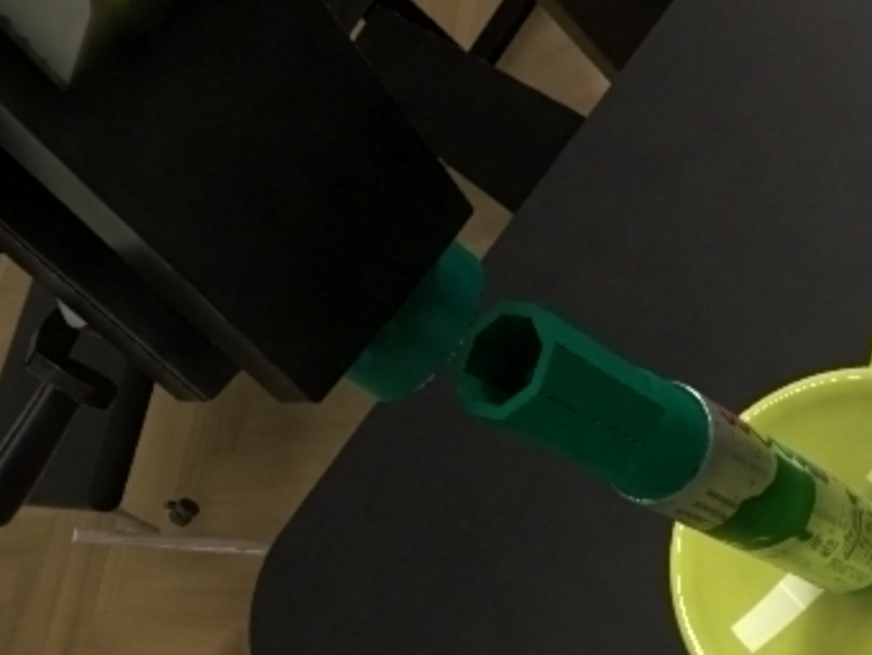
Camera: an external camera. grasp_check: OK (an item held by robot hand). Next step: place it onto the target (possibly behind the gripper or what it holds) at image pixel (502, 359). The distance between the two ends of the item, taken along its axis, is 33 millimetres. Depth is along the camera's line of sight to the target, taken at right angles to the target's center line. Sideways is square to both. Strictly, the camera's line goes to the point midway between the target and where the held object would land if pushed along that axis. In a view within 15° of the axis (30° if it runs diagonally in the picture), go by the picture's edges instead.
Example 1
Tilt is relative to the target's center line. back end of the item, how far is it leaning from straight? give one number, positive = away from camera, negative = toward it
+11°
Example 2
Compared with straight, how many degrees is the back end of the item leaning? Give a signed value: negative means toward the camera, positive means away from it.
+11°
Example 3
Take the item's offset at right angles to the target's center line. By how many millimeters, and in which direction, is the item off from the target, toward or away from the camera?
5.6 mm away from the camera
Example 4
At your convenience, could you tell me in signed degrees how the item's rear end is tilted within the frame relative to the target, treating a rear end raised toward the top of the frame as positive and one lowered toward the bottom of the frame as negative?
+7°
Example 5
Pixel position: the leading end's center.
(420, 326)
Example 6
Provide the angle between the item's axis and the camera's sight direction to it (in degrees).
62 deg
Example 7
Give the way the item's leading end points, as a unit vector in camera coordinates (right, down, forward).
[0.64, 0.47, 0.61]
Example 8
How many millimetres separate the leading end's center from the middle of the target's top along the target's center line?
6.6 mm
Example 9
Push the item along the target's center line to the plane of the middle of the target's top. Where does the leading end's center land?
(464, 349)
